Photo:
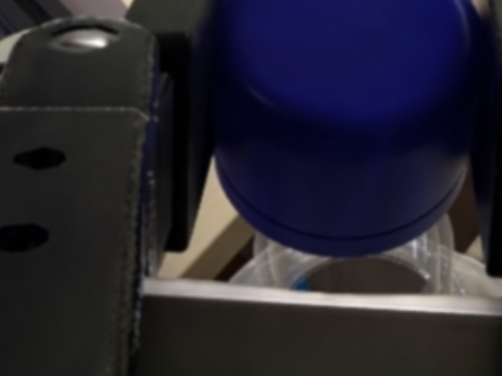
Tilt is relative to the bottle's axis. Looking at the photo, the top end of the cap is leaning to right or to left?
right
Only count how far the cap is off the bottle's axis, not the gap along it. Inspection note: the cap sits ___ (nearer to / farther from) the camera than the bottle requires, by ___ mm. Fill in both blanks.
Farther from, 2.6 mm
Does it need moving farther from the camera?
No.
